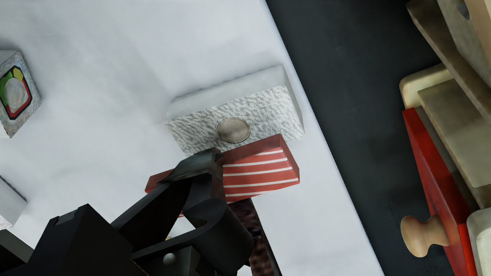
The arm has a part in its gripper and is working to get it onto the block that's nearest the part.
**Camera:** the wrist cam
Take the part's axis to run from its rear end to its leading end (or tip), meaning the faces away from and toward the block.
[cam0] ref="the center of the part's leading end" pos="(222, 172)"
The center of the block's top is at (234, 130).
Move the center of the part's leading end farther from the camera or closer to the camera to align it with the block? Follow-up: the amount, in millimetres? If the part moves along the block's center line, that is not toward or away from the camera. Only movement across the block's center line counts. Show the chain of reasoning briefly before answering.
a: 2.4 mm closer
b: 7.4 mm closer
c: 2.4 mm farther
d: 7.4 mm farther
Leading end at (222, 172), block at (234, 130)
Gap along the axis ≈ 26.7 mm
Pushed straight on, it lands at (226, 139)
Its miss has a component of 10.2 px farther from the camera
Scale that way ≈ 1.37 px/mm
Offset = 10.2 / 1.37 = 7.4 mm
So: b
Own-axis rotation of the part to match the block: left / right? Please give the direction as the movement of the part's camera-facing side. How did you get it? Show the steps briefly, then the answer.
Across its leading end, its midline runs from (161, 191) to (290, 151)
Matched to the block, that would run from (159, 188) to (292, 154)
So it's rolled about 4° left
So: right
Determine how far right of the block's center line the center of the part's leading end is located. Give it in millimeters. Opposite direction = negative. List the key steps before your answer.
Leading end at (222, 172), block at (234, 130)
Gap along the axis ≈ 26.7 mm
Pushed straight on, it lands at (226, 139)
Its miss has a component of 7.4 px left
Scale that way ≈ 1.77 px/mm
Offset = 7.4 / 1.77 = 4.2 mm
So: -4.2
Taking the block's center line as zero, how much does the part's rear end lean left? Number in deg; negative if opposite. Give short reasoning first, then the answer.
Leading end at (222, 172)
10 mm back along its center line: (219, 186)
If it were straight, that would be at (220, 186)
The difference has a component of 0.5 px left
At about 2.02 px/mm, that's 0.5 / 2.02 = 0.2 mm
Its rear end leans asin(0.2 / 10) = 1° that way, so its leading end points right
So: 1
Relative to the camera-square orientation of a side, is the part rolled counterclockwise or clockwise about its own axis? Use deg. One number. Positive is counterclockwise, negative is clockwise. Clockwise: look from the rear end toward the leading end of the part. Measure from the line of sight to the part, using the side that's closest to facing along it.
35
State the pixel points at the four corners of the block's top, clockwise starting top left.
(162, 122), (284, 83), (306, 138), (193, 168)
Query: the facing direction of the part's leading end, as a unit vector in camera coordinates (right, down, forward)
[0.06, -0.62, 0.78]
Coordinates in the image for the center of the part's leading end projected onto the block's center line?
(231, 162)
